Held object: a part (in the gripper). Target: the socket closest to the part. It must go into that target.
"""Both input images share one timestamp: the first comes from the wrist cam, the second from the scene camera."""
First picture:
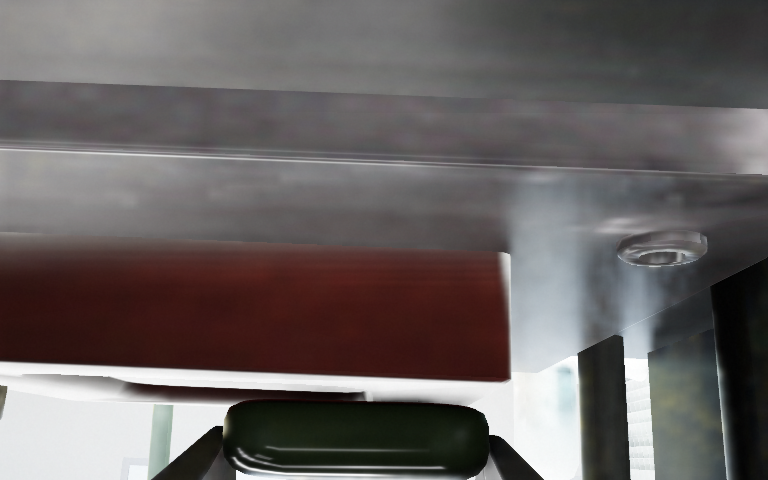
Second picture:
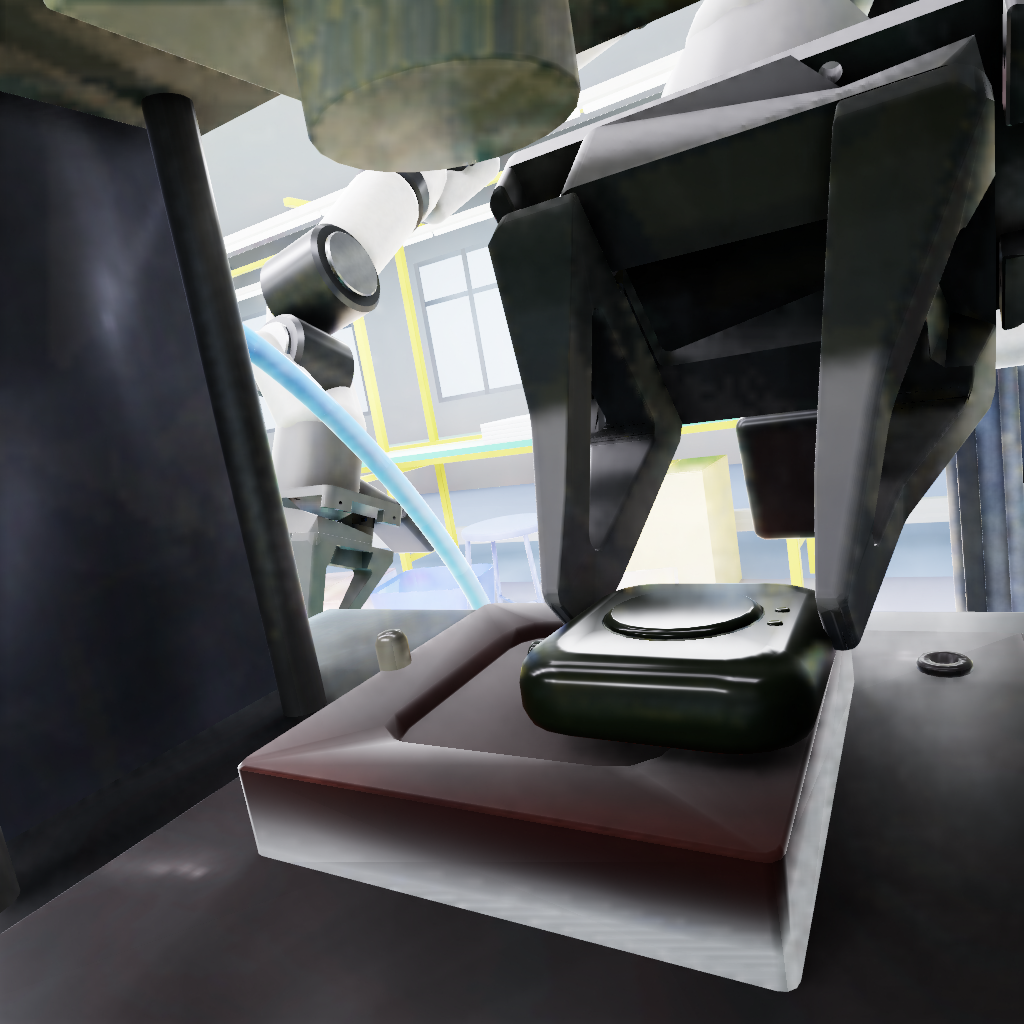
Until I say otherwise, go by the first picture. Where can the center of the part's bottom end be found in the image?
[359, 415]
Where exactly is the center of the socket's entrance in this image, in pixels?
[224, 394]
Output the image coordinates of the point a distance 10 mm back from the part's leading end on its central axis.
[357, 478]
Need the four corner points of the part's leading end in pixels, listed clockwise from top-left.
[215, 395], [495, 403], [461, 428], [264, 423]
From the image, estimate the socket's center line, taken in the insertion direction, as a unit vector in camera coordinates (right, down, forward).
[0.04, -0.96, 0.28]
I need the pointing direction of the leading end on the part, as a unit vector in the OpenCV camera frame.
[0.03, -0.95, 0.32]
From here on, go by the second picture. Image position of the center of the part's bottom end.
[688, 681]
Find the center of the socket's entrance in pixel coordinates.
[569, 675]
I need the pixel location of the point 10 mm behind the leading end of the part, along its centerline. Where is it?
[681, 616]
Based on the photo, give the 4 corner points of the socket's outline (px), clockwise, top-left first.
[362, 736], [520, 620], [745, 623], [659, 773]
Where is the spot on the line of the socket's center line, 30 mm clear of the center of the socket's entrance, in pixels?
[541, 502]
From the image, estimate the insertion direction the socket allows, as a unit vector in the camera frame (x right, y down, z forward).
[0.17, 0.97, 0.16]
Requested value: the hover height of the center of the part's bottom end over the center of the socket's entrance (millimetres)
2.1
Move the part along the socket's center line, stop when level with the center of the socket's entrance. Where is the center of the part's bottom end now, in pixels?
[690, 694]
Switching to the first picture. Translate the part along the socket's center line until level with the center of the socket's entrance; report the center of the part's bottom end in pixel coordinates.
[360, 402]
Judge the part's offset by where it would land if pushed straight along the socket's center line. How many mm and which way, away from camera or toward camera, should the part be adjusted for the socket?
1.7 mm toward the camera.
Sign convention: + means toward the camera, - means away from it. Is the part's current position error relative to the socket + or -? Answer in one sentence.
The error is -.
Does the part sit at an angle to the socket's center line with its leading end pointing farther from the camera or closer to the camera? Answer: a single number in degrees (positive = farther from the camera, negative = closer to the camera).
2.7
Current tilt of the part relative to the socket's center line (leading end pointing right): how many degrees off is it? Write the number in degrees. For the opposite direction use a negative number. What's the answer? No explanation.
-0.5
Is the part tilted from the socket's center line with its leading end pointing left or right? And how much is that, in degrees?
0.5 deg left
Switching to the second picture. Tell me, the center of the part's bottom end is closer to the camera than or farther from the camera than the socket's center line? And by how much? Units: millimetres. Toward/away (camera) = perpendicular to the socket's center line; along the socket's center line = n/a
12.7 mm closer
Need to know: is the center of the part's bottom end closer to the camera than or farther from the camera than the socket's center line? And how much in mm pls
12.7 mm closer
